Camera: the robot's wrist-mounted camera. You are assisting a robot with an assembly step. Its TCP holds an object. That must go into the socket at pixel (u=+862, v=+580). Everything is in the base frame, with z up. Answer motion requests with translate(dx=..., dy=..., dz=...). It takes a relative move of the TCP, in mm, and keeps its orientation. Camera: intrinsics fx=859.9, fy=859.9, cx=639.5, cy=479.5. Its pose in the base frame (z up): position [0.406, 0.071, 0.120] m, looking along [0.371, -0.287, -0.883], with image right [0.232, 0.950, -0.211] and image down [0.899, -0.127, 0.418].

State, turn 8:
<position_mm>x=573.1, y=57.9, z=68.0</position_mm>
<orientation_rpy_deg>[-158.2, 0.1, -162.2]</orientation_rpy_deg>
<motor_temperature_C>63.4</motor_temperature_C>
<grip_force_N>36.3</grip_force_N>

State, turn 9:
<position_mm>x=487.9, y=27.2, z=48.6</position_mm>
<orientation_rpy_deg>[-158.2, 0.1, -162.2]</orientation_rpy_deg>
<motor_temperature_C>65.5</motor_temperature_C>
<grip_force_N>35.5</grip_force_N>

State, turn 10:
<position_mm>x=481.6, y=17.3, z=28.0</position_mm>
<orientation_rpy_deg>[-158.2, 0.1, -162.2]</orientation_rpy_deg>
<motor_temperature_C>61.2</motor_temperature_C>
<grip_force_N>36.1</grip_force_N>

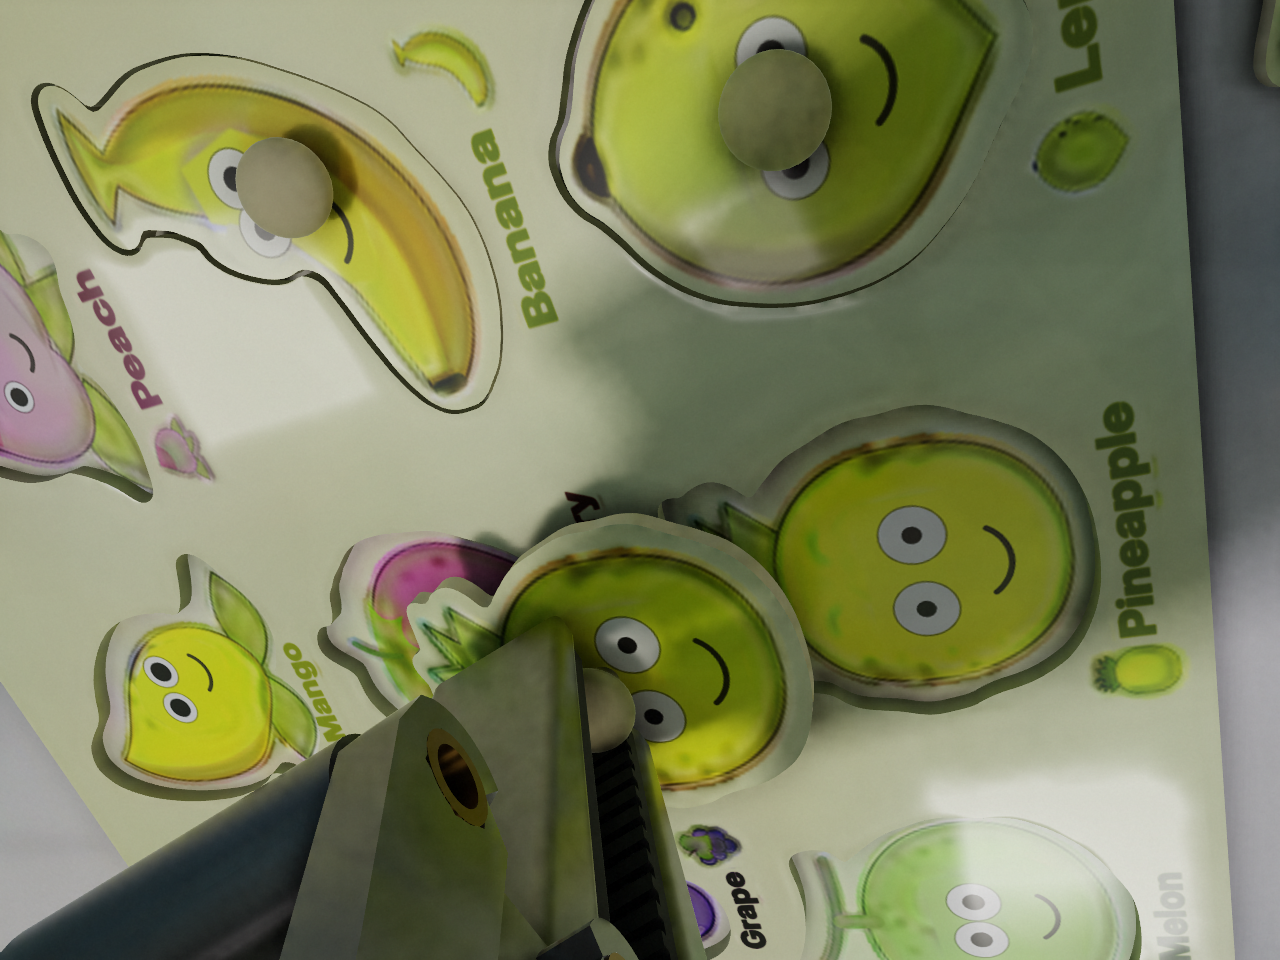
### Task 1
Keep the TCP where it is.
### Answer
translate(dx=0.0, dy=0.0, dz=0.0)
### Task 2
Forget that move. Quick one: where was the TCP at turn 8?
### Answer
x=573.1, y=57.9, z=68.0
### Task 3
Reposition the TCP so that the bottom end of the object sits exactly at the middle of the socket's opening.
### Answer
translate(dx=-5.2, dy=39.5, dz=-11.3)
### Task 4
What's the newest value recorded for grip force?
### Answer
36.1 N
